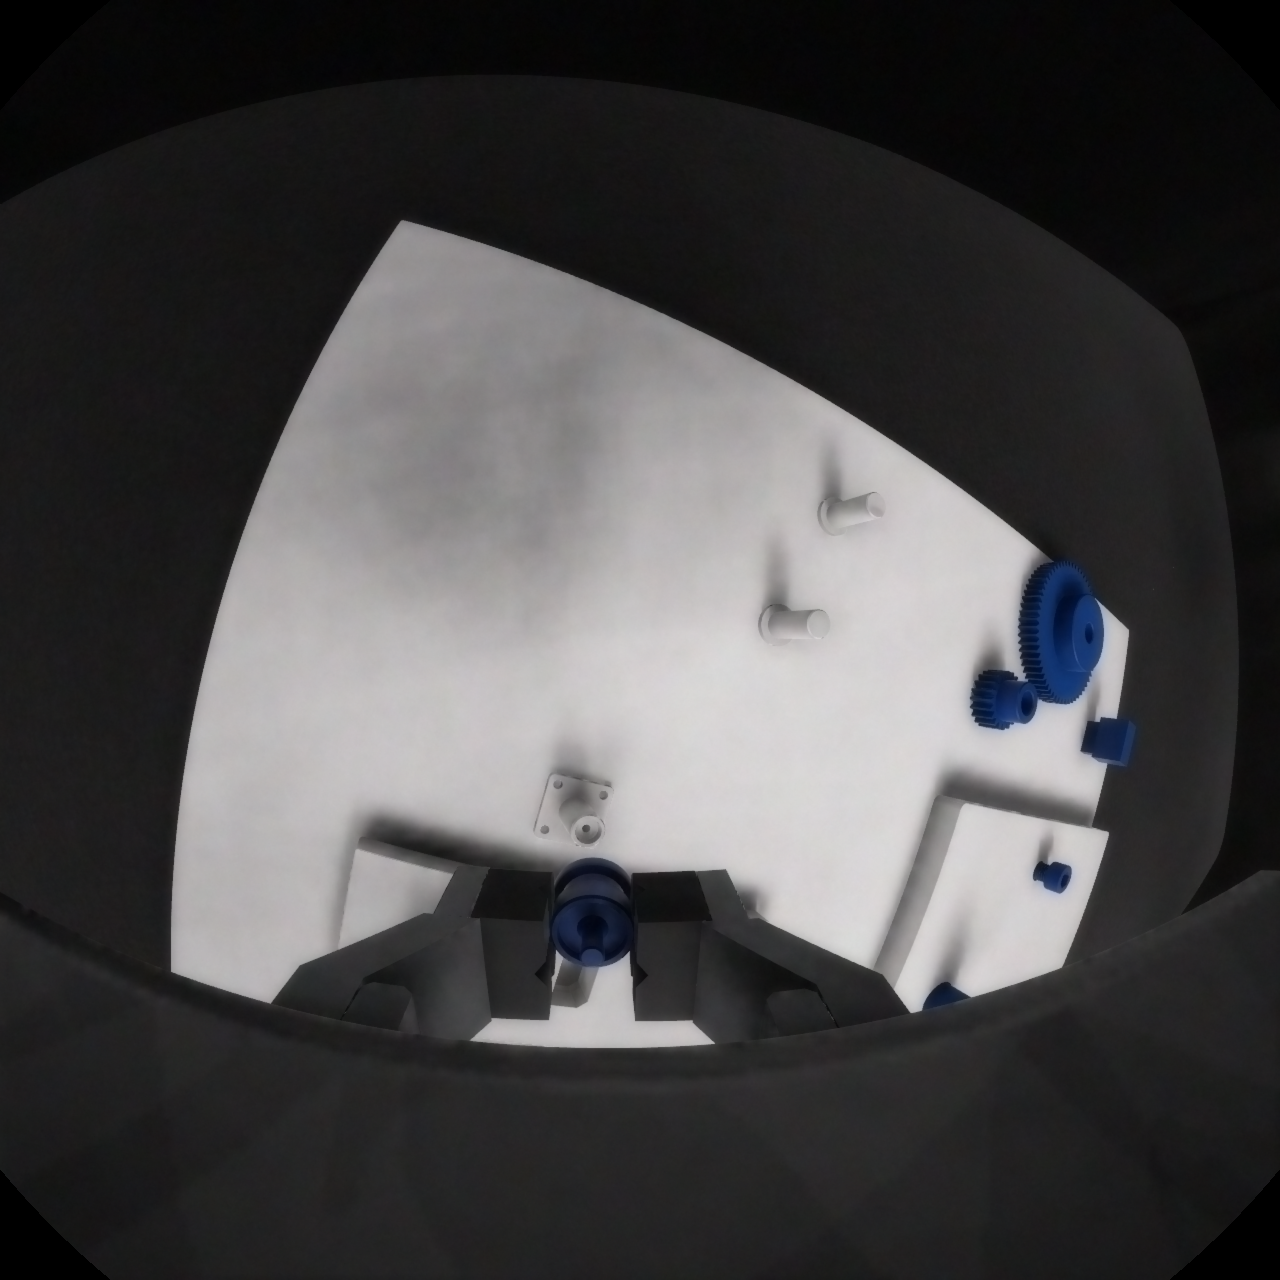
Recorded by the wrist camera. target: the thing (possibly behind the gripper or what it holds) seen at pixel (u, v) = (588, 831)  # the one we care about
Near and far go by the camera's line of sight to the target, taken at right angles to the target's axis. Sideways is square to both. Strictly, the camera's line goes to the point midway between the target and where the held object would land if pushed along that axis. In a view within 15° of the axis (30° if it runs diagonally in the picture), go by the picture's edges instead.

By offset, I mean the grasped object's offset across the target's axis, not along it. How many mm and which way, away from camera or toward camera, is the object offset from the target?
3.8 mm toward the camera.
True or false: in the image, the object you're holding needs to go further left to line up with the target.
False
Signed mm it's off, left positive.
6.1 mm
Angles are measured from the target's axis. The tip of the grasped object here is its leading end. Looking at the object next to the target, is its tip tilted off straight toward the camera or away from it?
Its tip is tilted off away from the camera.
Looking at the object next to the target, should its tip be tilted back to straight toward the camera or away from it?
Its tip should be tilted back toward the camera.
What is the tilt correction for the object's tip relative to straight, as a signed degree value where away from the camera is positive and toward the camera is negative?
-9°
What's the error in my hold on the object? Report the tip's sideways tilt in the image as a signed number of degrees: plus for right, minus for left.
12°
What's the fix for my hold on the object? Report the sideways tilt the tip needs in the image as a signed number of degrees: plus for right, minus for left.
-12°
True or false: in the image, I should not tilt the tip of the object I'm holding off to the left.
False
